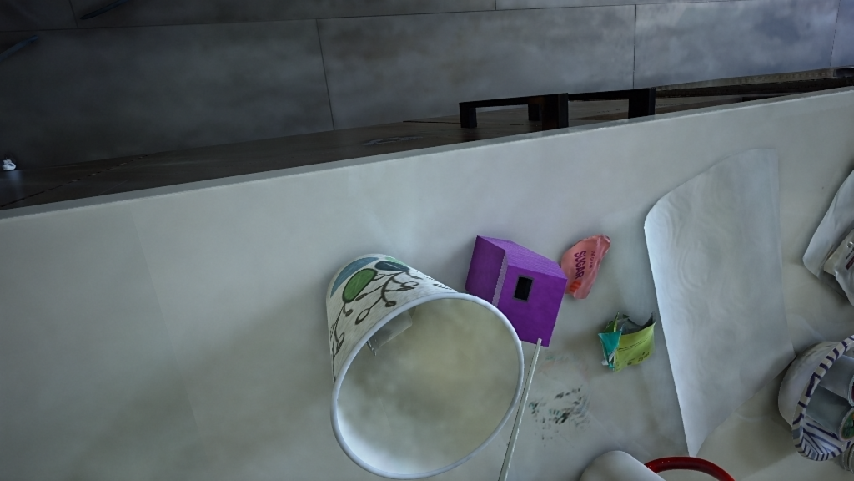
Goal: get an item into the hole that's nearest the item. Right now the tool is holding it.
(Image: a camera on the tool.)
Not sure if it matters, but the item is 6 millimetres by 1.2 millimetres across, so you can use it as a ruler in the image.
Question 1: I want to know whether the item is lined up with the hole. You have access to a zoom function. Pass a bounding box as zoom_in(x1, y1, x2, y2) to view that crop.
zoom_in(430, 210, 620, 400)
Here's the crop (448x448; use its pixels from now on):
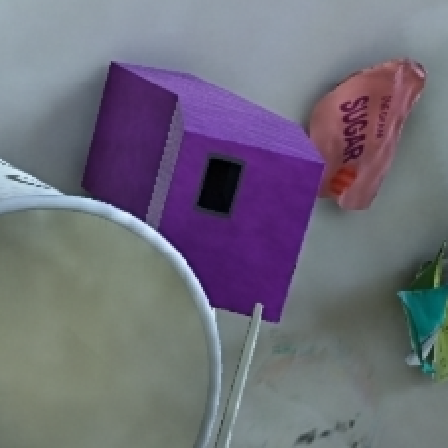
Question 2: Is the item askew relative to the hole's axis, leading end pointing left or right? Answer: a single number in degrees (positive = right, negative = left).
10
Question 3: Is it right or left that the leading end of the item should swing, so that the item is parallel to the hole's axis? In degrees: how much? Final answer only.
10 deg left
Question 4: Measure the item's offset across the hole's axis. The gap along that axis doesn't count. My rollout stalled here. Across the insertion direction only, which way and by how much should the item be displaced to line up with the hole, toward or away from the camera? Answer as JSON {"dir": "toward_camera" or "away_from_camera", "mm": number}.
{"dir": "away_from_camera", "mm": 1.6}
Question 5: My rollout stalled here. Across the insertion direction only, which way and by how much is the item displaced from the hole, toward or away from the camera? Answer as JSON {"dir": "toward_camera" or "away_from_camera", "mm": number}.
{"dir": "toward_camera", "mm": 1.6}
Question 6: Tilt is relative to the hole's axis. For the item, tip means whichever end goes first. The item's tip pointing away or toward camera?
away
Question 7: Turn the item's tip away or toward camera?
toward
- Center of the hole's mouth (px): x=219, y=185
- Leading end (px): x=256, y=317
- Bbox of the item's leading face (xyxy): [248, 299, 264, 336]
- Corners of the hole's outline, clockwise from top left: x=210, y=157, x=242, y=164, x=228, y=214, x=197, y=206
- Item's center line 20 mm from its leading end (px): x=242, y=369
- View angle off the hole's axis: 16 deg
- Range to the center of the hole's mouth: 24.7 cm
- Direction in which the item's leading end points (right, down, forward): [0.33, -0.14, 0.93]
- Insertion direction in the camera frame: [0.14, -0.17, 0.98]
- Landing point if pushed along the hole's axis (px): x=219, y=179
